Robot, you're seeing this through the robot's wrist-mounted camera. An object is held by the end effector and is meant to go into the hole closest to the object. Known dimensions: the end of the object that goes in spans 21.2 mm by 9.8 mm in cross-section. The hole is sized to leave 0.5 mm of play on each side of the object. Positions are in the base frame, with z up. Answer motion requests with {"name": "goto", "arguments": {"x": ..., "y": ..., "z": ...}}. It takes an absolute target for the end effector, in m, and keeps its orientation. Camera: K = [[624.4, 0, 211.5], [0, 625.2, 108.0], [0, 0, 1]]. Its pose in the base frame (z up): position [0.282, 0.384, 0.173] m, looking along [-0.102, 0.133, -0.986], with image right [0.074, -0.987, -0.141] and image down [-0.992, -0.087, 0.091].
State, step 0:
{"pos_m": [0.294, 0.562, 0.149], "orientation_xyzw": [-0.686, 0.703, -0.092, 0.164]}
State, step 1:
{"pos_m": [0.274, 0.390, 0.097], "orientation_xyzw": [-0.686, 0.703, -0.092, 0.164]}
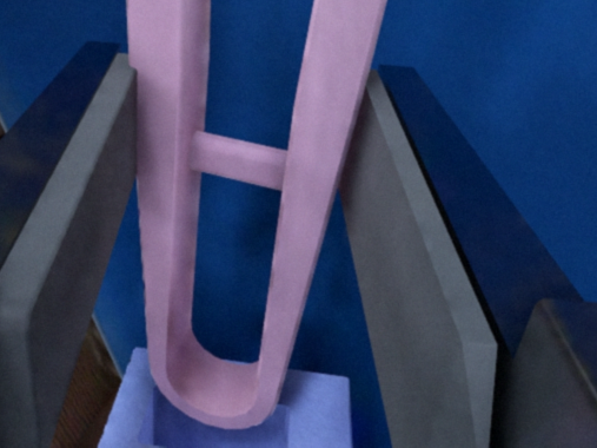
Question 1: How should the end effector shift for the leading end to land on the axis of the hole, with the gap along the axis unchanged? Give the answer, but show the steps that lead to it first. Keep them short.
Now at [0.274, 0.390, 0.097]
Move by [-0.001, 0.000, 0.002]
x: 0.274 - 0.001 = 0.273
y: 0.390 + 0.000 = 0.390
z: 0.097 + 0.002 = 0.099
Answer: {"name": "goto", "arguments": {"x": 0.273, "y": 0.390, "z": 0.099}}
